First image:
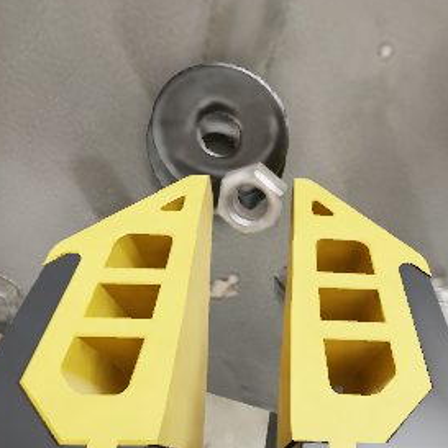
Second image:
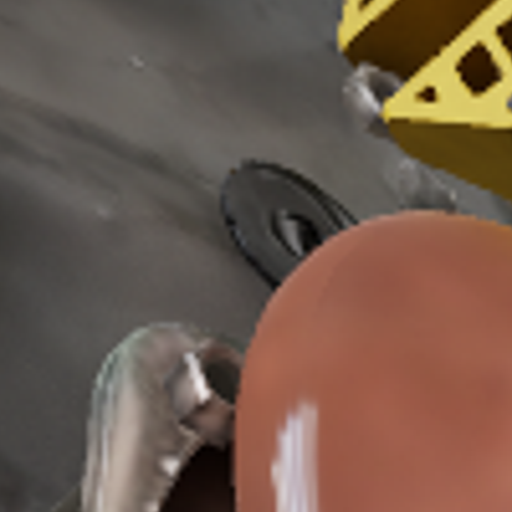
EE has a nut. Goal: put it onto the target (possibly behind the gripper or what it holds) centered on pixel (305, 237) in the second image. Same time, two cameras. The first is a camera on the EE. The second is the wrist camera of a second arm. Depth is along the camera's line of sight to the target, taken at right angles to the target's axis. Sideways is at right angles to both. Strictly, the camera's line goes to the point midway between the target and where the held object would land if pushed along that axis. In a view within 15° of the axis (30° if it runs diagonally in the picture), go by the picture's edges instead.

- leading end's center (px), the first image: (254, 194)
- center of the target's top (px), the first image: (219, 135)
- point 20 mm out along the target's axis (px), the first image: (203, 156)
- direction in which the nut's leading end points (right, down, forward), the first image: [0.09, -0.36, 0.93]
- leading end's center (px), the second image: (371, 111)
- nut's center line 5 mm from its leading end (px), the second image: (382, 98)
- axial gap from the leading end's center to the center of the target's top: 3.12 cm
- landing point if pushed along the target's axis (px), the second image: (300, 187)
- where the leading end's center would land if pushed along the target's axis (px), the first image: (269, 154)
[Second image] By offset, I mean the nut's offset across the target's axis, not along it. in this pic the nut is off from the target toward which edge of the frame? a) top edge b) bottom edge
a
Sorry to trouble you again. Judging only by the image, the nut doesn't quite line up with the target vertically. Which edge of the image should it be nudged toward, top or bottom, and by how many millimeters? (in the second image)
Bottom, 8.5 mm
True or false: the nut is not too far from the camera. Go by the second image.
False
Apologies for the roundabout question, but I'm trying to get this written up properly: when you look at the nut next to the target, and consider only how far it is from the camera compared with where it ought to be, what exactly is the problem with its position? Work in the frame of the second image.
It's too far from the camera
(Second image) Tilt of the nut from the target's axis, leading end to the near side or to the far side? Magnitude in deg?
far side, 5°
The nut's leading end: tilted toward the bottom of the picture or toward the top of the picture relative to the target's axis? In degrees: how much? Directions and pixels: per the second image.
down, 2°
